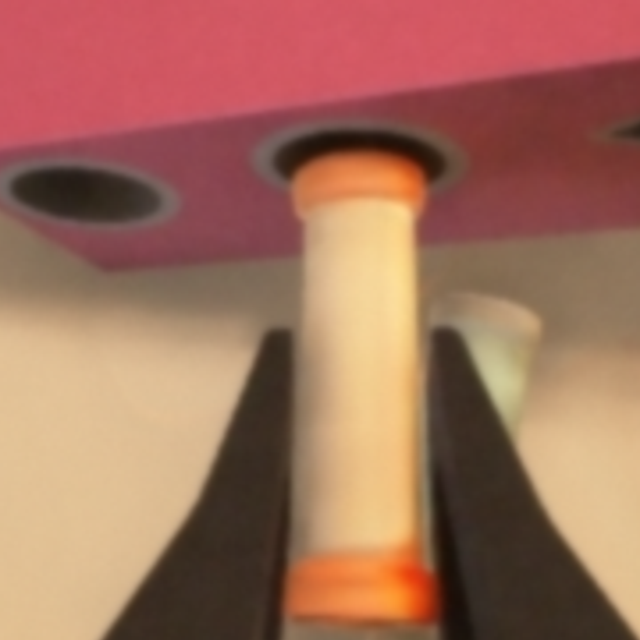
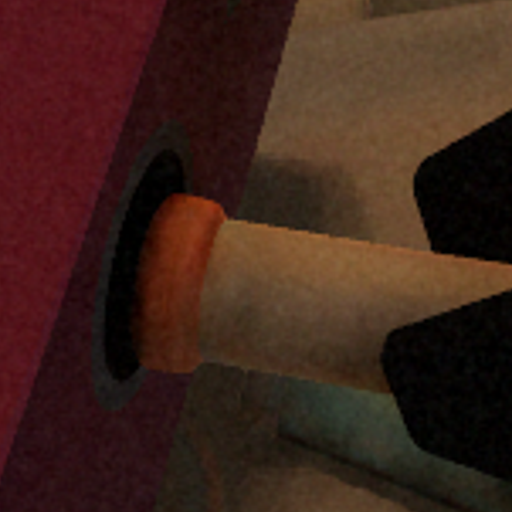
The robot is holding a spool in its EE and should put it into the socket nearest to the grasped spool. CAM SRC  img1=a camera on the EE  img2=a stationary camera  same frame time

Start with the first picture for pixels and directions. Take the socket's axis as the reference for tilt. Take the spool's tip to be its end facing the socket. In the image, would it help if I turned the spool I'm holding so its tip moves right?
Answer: Yes

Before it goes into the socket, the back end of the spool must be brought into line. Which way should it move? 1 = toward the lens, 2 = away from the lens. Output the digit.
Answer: 2

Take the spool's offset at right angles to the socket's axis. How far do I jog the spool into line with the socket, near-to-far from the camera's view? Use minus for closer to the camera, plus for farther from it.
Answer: -2.1 mm

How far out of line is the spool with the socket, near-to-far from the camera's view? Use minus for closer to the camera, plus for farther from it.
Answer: +2.1 mm
